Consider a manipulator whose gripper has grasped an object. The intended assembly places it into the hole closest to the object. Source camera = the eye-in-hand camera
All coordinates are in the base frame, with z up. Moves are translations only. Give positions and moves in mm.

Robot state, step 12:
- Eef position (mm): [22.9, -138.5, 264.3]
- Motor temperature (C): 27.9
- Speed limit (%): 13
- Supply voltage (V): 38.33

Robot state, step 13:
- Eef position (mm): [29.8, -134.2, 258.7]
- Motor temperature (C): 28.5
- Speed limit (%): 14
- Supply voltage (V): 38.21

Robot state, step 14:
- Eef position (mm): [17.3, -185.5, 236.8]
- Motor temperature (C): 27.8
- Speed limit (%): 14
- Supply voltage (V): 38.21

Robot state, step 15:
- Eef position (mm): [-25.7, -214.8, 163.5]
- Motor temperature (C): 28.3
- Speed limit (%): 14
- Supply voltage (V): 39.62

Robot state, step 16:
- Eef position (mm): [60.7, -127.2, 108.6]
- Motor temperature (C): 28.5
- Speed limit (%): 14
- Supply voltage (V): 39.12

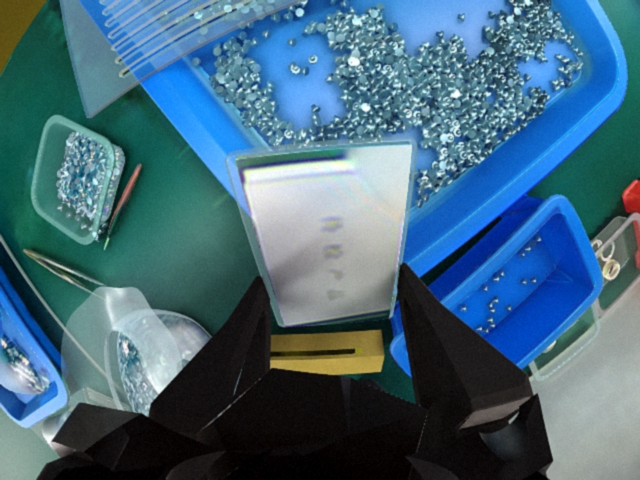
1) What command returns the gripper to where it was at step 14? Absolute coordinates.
[17.3, -185.5, 236.8]
